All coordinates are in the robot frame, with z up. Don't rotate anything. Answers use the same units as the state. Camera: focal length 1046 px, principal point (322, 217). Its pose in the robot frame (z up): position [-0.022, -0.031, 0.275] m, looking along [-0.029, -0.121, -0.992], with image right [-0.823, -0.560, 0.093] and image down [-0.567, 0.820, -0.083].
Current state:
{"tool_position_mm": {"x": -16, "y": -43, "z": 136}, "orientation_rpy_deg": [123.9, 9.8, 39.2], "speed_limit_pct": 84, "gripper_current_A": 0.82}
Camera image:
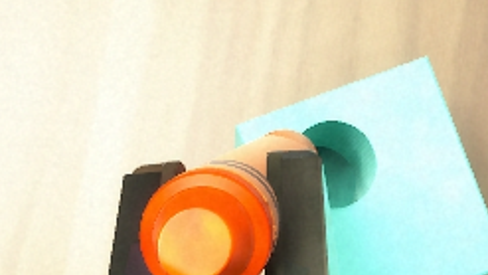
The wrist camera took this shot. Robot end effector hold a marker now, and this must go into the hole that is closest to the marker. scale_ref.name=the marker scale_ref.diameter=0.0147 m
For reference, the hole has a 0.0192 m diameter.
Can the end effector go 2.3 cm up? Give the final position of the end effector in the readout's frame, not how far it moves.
{"x": -16, "y": -43, "z": 159}
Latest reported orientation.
[123.9, 9.8, 39.2]
